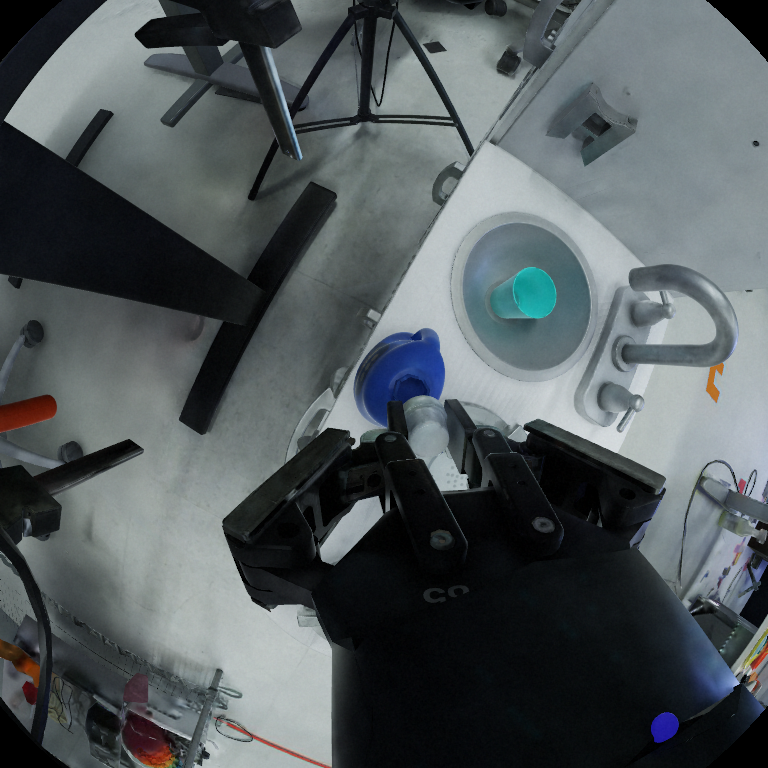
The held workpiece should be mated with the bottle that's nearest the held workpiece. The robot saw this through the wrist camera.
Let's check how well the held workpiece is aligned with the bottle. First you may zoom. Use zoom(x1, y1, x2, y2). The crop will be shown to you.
zoom(340, 360, 450, 470)
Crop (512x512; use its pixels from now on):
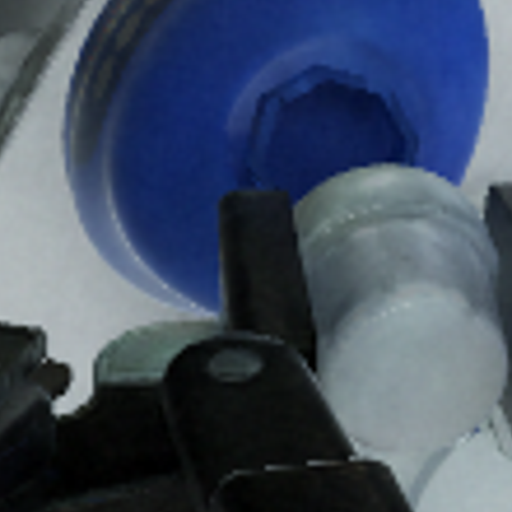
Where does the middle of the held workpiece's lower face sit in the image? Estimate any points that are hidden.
[379, 262]
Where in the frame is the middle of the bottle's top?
[335, 153]
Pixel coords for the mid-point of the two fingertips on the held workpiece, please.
[383, 269]
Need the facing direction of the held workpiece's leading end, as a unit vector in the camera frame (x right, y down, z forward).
[-0.06, -0.40, 0.91]
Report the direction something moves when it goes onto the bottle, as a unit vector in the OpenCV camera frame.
[-0.10, -0.09, 0.99]
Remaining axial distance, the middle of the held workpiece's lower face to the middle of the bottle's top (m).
Hard to tell when looking along the axis: roughly 0.000 to 0.011 m. A look from the side would help.
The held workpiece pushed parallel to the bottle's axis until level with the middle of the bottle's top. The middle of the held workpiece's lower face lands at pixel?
[366, 251]
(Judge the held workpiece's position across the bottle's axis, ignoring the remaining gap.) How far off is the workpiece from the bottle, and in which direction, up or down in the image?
11 mm down
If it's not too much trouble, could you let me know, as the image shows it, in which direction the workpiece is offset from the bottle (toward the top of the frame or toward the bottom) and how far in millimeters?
Toward the bottom of the frame, 11 mm
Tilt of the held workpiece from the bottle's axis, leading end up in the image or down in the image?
Up
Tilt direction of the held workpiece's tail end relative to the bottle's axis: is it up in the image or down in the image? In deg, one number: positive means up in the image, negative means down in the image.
-18.7
